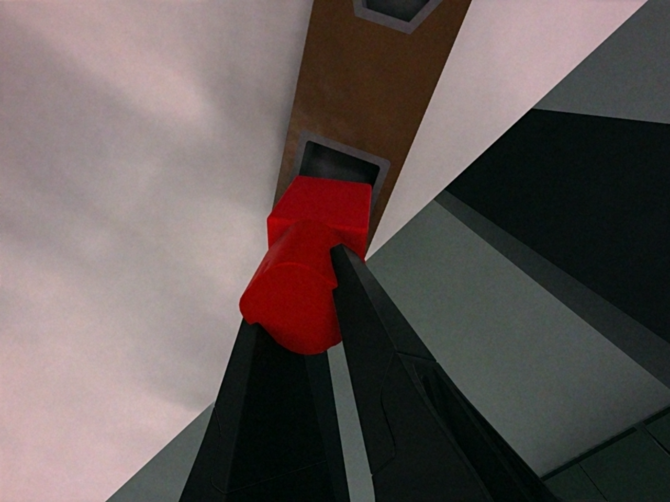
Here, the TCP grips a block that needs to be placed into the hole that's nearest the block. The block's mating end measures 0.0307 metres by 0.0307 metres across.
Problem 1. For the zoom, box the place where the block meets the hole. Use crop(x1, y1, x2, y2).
crop(190, 120, 460, 390)
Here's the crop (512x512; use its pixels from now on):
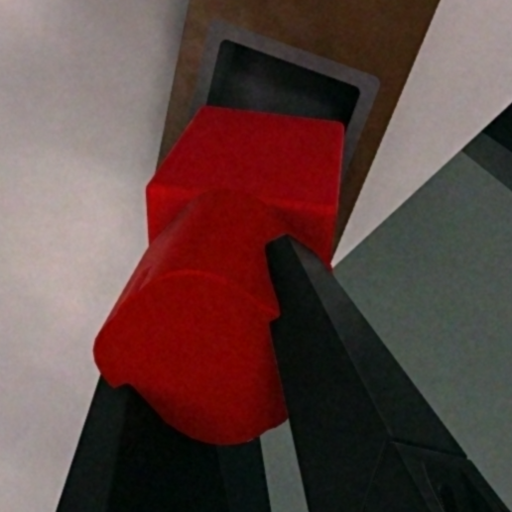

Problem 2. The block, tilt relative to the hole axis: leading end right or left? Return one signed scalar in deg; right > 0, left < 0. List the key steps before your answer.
Leading end at (266, 178)
50 mm back along its center line: (219, 326)
If it were straight, that would be at (185, 302)
The difference has a component of 31.7 px right
At about 6.38 px/mm, that's 31.7 / 6.38 = 5.0 mm
Its tail end leans asin(5.0 / 50) = 6° that way, so its leading end points left
Answer: -6

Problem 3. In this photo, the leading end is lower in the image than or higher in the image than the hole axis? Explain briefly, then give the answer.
Leading end at (266, 178), hole at (270, 131)
Gap along the axis ≈ 5.5 mm
Pushed straight in, it lands at (272, 170)
Its miss has a component of 38.8 px down in the image
Scale that way ≈ 4.21 px/mm
Offset = 38.8 / 4.21 = 9.2 mm
Answer: Lower

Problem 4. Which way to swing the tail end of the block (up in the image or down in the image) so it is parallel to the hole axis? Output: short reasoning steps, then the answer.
Leading end at (266, 178)
50 mm back along its center line: (219, 326)
If it were straight, that would be at (185, 302)
The difference has a component of 21.5 px down in the image
At about 5.47 px/mm, that's 21.5 / 5.47 = 3.9 mm
Its tail end leans asin(3.9 / 50) = 4° that way, so its leading end points up in the image
Answer: Up

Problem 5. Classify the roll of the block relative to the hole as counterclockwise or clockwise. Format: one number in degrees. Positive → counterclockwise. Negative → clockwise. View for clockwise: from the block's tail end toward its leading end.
12

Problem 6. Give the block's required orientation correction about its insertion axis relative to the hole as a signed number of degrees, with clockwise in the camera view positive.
12°
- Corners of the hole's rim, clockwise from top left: (221, 37), (362, 88), (314, 215), (191, 168)
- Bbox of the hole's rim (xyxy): [191, 37, 362, 215]
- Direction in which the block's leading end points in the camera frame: [0.13, -0.55, 0.83]
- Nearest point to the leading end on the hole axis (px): (264, 138)
